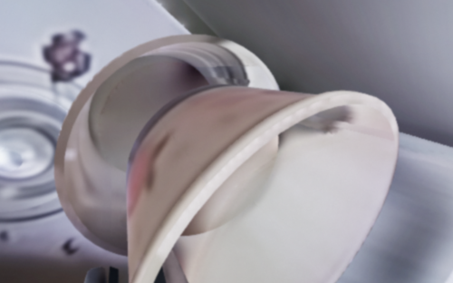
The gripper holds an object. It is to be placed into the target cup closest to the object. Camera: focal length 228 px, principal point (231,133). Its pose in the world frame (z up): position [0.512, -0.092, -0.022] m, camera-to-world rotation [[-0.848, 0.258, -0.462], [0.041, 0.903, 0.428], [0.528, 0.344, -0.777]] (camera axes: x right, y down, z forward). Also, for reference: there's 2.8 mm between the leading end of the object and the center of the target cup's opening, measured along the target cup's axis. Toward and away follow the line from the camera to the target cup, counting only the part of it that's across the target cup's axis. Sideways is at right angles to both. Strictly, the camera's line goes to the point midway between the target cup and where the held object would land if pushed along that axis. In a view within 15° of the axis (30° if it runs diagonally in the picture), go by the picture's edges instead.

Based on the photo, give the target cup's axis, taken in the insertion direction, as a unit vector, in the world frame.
[0.00, 0.00, -1.00]

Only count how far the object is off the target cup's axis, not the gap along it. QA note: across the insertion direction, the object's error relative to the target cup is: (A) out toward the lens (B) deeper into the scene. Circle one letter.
B

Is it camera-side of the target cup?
No.

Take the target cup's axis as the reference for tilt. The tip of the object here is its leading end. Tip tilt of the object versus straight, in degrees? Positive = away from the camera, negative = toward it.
-2°

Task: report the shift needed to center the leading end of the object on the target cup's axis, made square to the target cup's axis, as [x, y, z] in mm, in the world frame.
[6.1, -3.2, 0.0]

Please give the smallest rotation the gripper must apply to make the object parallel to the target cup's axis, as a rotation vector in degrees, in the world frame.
[2, 0, 0]

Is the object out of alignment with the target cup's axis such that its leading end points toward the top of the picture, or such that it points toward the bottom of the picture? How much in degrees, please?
1° up

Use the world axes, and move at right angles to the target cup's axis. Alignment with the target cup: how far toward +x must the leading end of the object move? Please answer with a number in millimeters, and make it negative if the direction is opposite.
6.1

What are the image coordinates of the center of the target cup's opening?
(200,160)

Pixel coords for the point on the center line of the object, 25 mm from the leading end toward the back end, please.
(237,189)

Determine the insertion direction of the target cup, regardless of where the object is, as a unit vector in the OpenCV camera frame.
[-0.53, -0.34, 0.78]

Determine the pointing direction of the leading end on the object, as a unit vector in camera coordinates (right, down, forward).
[-0.53, -0.37, 0.76]

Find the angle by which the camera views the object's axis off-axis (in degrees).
42

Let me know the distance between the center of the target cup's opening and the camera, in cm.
12.9 cm

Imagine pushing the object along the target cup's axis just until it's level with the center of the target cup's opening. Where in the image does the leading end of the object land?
(210,162)

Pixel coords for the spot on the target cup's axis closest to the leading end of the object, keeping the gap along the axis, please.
(202,163)
